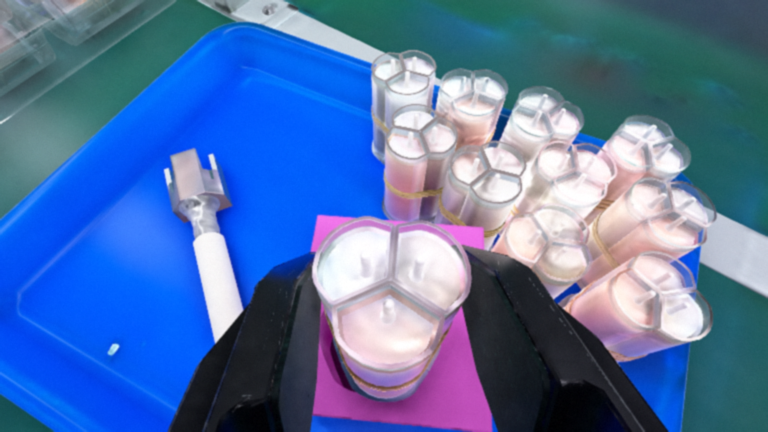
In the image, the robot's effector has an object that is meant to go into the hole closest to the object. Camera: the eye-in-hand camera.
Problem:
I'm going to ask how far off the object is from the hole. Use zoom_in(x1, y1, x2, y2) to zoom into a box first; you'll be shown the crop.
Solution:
zoom_in(250, 152, 530, 432)
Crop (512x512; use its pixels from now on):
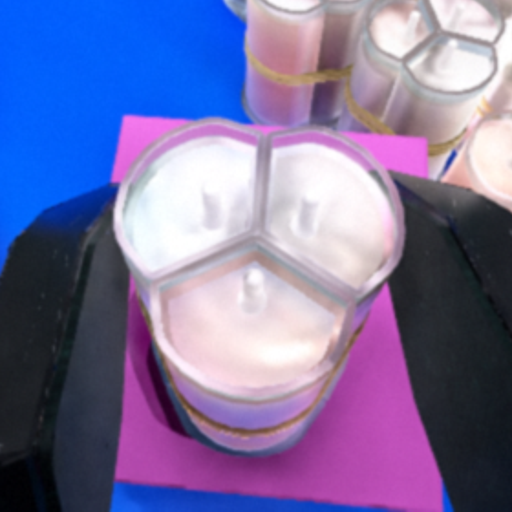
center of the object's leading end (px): (249, 348)
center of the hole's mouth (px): (218, 334)
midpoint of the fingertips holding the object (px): (251, 189)
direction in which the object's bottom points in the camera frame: [-0.01, 0.50, 0.87]
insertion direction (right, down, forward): [0.00, 0.48, 0.88]
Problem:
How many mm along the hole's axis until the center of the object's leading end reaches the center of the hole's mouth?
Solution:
Can't tell exactly when looking along the axis: probably 0 to 8 mm. A look from the side would settle it.
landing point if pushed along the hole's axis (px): (249, 349)
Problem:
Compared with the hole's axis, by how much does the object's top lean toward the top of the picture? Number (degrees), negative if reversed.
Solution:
1
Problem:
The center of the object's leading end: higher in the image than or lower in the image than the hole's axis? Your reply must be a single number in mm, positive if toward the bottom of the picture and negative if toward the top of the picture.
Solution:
3.0
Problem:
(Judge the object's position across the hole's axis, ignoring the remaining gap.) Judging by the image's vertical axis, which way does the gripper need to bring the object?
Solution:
Up
